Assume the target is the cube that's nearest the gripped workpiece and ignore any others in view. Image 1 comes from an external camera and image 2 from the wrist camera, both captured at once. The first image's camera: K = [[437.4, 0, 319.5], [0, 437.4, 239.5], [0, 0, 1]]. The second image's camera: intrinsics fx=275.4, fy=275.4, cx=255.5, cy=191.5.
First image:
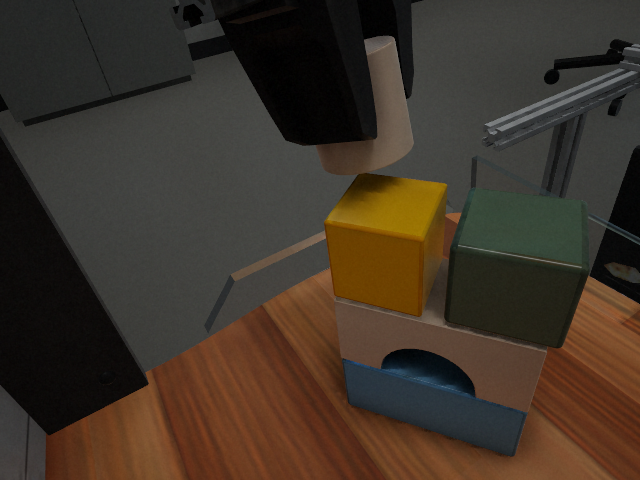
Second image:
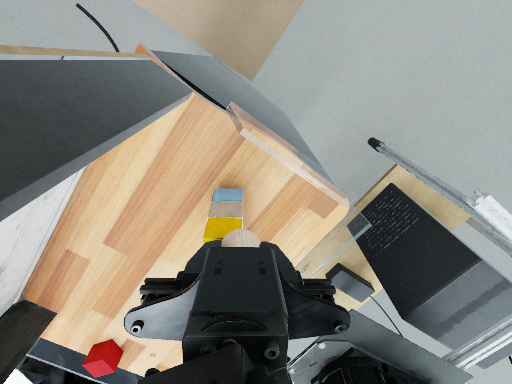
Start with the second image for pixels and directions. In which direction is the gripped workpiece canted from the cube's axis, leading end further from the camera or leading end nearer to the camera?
further

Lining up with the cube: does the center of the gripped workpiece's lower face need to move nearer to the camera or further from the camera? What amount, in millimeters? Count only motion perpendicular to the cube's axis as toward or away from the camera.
further, 12 mm

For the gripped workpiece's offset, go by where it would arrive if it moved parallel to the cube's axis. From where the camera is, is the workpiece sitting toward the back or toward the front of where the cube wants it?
front

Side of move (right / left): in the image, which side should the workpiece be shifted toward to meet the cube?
Left

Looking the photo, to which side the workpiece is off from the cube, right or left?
Right
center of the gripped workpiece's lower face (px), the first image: [366, 153]
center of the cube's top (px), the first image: [387, 200]
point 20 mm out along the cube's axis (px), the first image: [385, 134]
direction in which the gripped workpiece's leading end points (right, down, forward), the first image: [0.28, 0.81, 0.51]
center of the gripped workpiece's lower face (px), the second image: [240, 247]
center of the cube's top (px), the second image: [222, 253]
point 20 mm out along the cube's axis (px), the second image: [219, 271]
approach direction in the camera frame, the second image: [-0.02, -0.43, 0.90]
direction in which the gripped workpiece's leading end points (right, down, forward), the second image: [-0.05, -0.25, 0.97]
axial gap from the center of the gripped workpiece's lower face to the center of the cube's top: 6 mm
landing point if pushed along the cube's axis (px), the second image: [241, 241]
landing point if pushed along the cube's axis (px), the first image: [367, 171]

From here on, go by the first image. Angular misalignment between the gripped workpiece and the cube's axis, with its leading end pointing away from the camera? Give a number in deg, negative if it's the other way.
-5

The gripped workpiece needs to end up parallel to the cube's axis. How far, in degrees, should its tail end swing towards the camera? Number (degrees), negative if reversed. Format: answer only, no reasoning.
+5

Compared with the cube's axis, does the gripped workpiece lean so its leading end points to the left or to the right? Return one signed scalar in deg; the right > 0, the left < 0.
+10

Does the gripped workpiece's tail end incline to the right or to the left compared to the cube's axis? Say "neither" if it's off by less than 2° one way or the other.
left
